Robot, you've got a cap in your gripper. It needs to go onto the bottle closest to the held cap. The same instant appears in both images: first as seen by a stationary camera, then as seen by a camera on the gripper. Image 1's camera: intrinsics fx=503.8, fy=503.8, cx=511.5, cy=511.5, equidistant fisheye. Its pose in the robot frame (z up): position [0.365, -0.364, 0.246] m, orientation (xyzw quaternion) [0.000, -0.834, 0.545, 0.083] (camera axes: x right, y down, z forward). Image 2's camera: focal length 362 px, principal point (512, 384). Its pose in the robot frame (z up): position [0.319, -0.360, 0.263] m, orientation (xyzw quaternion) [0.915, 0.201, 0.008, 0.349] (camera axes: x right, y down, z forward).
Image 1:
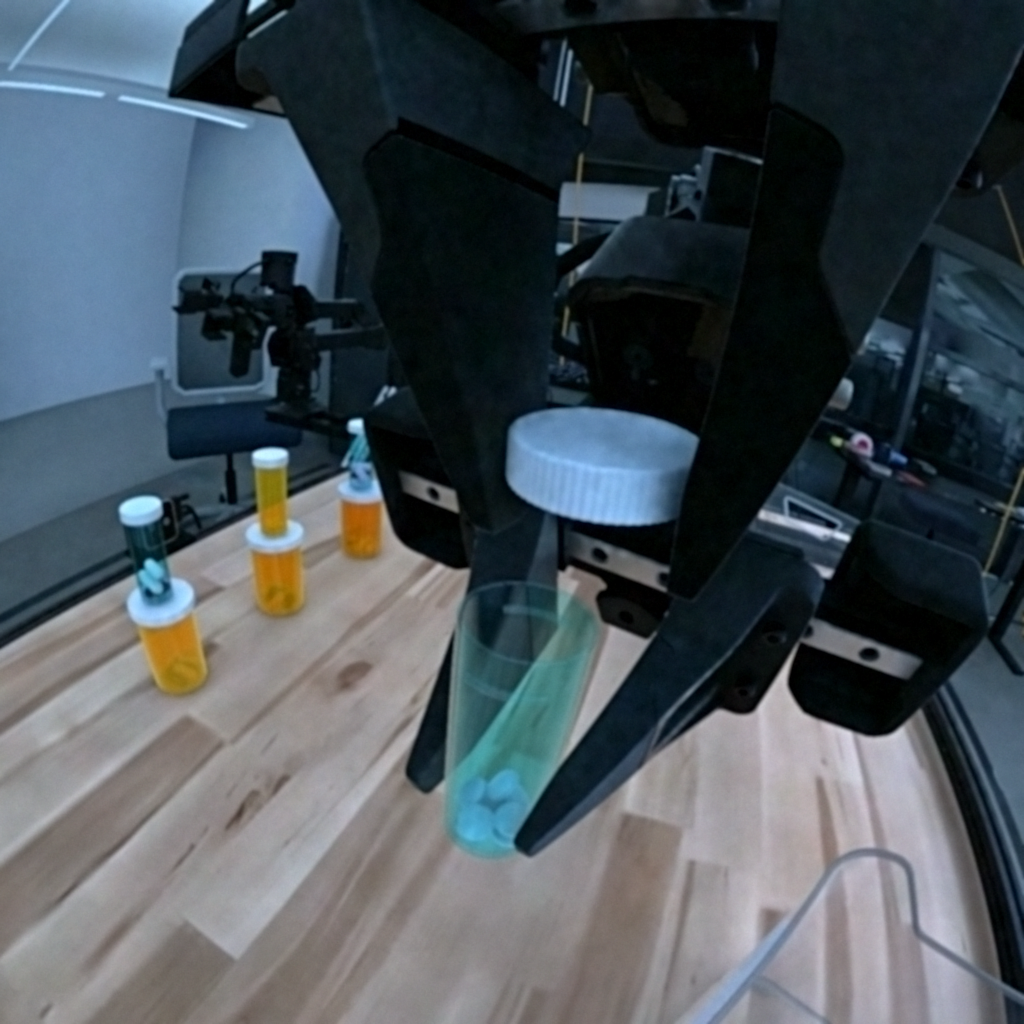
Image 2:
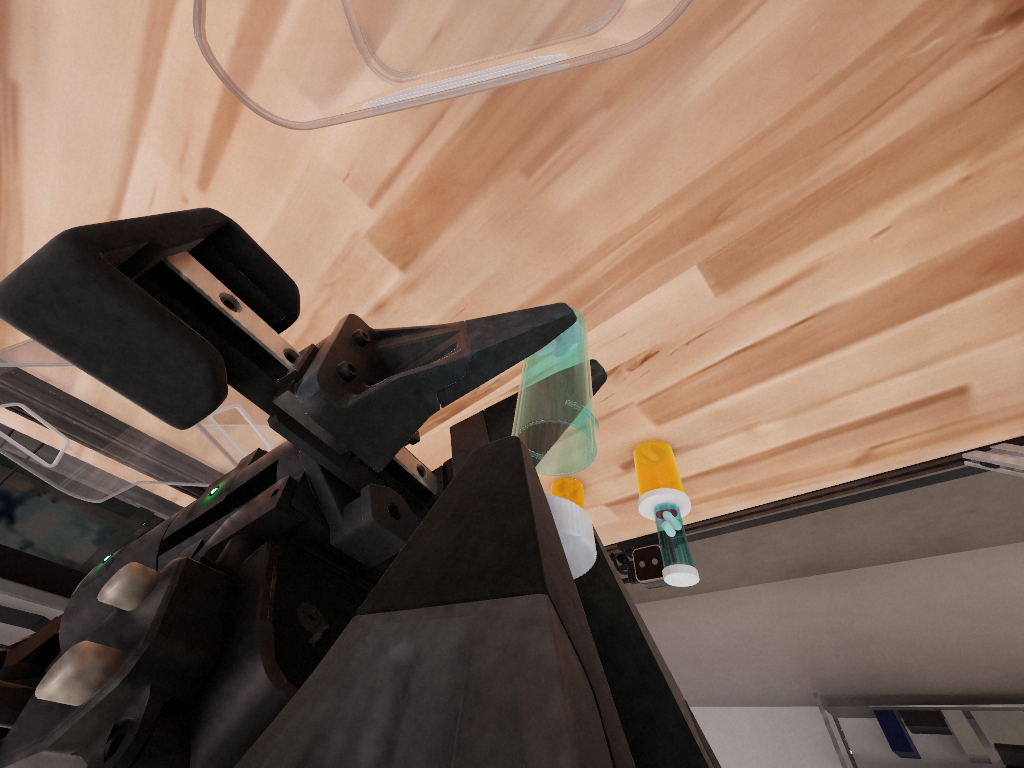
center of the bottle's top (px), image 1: (529, 617)
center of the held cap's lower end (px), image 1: (603, 480)
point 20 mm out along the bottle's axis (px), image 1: (550, 500)
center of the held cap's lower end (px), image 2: (526, 528)
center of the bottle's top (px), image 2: (552, 450)
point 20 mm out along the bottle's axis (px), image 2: (549, 521)
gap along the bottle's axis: 24.8 mm
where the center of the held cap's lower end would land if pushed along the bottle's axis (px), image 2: (535, 436)
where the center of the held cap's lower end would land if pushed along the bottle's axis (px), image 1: (569, 629)

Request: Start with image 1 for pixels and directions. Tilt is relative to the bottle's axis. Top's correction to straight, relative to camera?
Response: 4° away from the camera.

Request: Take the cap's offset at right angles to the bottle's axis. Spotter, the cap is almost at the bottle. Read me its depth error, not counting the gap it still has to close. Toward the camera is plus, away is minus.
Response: +0.9 mm

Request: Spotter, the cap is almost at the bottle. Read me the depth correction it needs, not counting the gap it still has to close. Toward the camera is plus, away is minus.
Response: -0.9 mm

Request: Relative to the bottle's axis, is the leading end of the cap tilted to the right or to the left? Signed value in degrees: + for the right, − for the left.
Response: +5

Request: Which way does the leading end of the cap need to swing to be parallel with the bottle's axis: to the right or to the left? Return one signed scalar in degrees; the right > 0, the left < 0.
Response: -5

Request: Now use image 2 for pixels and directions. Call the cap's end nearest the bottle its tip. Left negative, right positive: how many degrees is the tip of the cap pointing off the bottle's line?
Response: -7°
